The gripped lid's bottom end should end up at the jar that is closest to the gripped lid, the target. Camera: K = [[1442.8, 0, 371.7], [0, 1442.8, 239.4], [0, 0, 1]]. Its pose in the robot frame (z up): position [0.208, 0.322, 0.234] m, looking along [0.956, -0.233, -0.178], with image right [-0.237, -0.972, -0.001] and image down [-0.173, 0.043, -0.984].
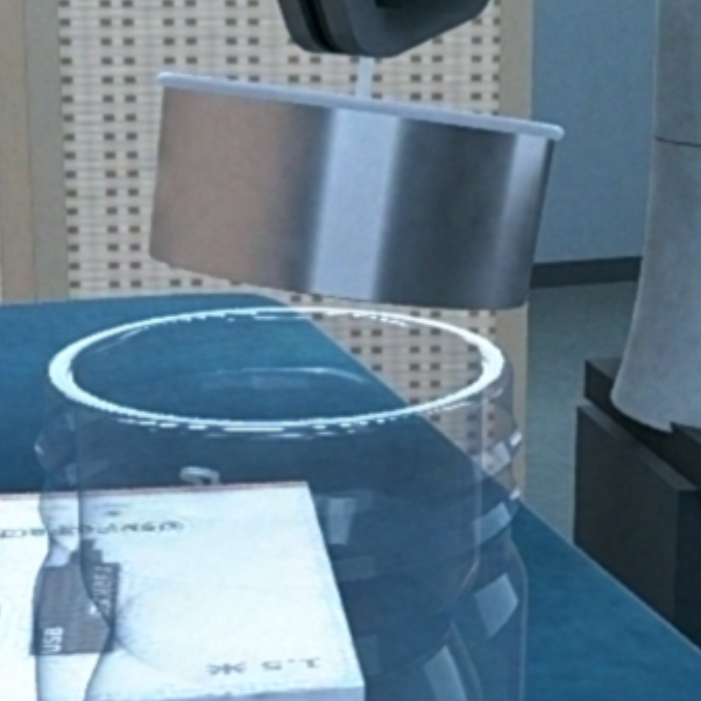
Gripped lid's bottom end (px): [337, 276]
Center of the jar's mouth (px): [279, 358]
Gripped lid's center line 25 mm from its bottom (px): [364, 77]
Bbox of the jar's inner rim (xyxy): [70, 312, 485, 419]
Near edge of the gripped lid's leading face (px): [345, 299]
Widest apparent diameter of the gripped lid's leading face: 380 px
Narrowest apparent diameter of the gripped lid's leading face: 40 px
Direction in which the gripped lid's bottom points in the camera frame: [-0.13, 0.99, 0.08]
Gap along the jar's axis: 13 mm
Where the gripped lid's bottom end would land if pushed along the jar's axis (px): [338, 373]
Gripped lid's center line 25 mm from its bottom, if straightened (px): [336, 76]
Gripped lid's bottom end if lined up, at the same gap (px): [278, 264]

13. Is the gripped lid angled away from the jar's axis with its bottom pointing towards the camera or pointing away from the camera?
Towards

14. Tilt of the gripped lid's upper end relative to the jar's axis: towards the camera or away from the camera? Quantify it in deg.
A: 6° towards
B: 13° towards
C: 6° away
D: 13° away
C

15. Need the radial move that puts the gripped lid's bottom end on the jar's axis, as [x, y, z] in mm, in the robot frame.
[9.1, 5.9, 0.0]

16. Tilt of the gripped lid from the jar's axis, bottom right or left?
Left

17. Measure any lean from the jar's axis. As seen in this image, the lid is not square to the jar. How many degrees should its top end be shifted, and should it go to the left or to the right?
8 degrees, to the left

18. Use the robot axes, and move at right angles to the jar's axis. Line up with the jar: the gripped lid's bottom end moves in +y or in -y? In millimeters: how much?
+y, 6 mm

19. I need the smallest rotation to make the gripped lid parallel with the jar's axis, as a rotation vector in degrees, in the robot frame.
[-9, -4, 0]

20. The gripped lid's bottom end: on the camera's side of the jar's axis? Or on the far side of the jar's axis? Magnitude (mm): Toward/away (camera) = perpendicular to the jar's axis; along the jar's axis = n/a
Camera's side, 8 mm
